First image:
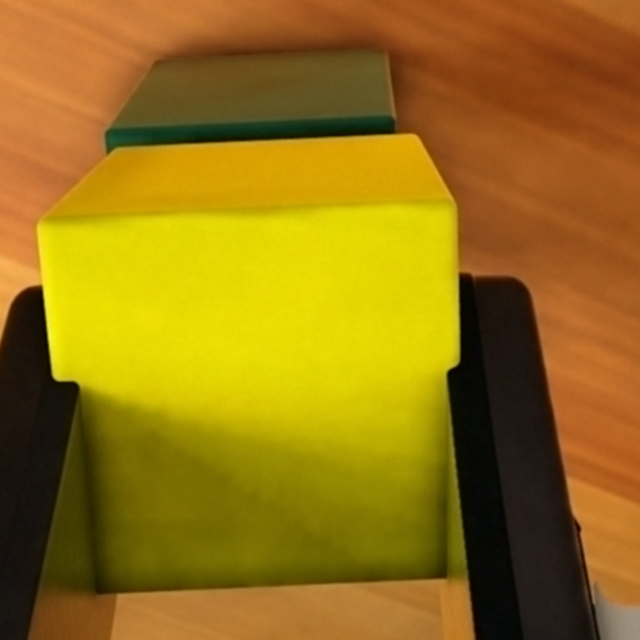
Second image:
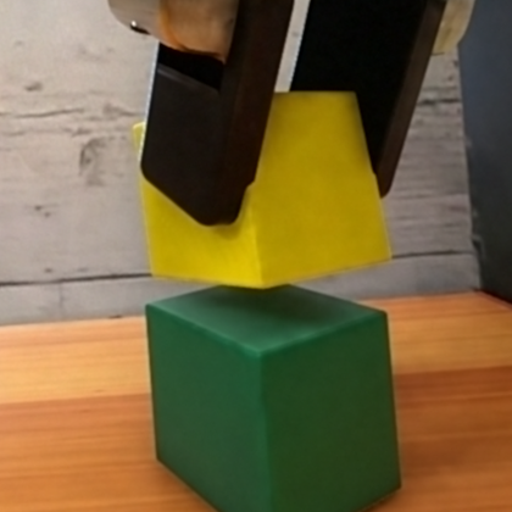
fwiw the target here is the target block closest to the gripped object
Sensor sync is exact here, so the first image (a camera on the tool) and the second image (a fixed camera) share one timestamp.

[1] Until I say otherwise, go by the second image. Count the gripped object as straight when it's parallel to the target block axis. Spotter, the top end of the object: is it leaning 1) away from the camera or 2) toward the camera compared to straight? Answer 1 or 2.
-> 1

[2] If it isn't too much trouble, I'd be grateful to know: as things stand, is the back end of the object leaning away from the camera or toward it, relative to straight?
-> Away

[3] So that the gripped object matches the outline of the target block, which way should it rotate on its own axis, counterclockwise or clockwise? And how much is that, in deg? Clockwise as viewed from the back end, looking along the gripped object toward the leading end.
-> 0 degrees

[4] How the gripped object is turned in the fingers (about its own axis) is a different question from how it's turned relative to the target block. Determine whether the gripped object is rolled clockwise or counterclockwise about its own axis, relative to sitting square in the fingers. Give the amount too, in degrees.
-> counterclockwise, 1 degree

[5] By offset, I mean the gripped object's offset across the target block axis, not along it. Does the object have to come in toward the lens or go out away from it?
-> in

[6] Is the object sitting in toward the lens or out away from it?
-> out
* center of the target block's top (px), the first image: [259, 258]
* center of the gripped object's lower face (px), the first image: [274, 286]
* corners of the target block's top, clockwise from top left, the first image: [100, 129], [397, 116], [405, 378], [135, 387]
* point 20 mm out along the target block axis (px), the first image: [240, 356]
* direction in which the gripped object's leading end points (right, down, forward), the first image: [-0.01, -0.21, 0.98]
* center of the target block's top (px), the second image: [258, 306]
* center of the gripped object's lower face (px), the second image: [264, 270]
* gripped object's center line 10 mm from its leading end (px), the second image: [255, 213]
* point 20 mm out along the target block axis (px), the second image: [249, 192]
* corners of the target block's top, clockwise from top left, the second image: [141, 302], [258, 273], [390, 310], [258, 355]
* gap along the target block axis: 6.0 mm
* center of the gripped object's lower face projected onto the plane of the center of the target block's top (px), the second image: [267, 304]
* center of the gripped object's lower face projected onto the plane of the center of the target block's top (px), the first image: [278, 260]
